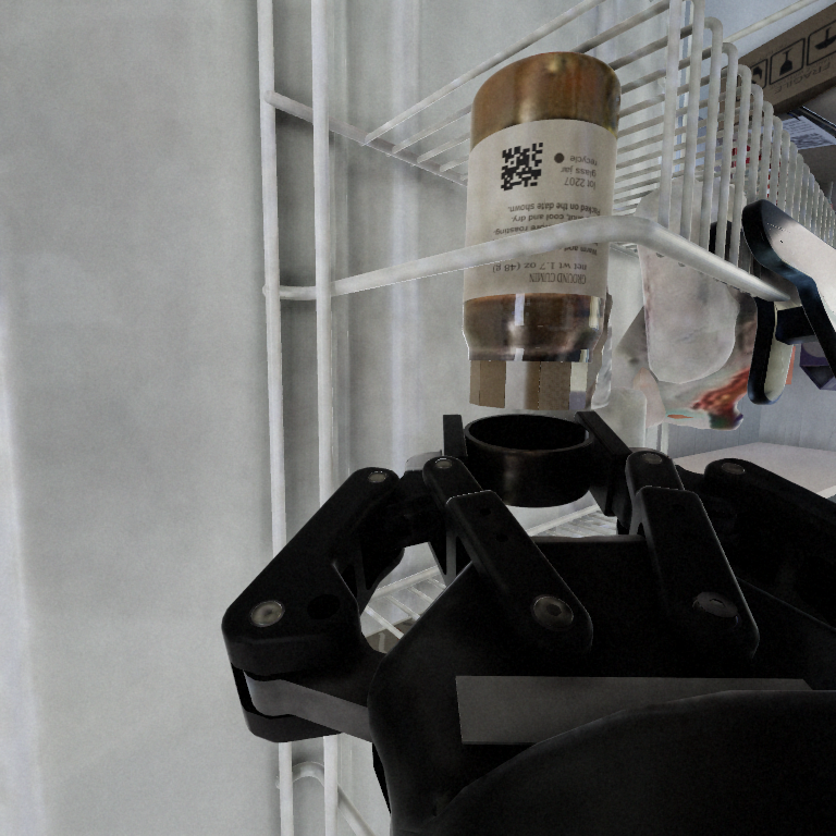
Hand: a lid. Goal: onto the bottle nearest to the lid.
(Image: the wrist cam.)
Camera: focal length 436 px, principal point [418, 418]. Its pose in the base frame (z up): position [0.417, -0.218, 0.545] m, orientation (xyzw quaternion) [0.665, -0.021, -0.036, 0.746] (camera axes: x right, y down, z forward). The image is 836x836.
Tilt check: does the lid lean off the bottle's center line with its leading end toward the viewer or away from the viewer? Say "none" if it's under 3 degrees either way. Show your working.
Leading end at [526, 430]
10 mm back along its center line: [525, 457]
If it were straight, that would be at [525, 458]
The difference has a component of 0.9 px away from the viewer
At about 0.56 px/mm, that's 0.9 / 0.56 = 1.6 mm
Its back end leans asin(1.6 / 10) = 9° that way, so its leading end points toward the viewer
Answer: Toward

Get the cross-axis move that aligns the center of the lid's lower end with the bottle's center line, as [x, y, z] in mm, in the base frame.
[-0.5, -0.1, 0.0]

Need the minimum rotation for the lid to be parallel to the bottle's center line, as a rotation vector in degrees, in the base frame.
[-9, -2, 0]

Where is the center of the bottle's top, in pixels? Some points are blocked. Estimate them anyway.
[526, 404]

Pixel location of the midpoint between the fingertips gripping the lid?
[514, 433]

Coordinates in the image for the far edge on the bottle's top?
[526, 400]

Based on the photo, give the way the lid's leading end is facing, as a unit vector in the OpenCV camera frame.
[-0.03, -0.96, -0.27]

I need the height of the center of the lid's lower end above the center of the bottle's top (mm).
8.8 mm

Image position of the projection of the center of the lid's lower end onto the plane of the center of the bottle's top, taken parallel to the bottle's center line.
[527, 404]
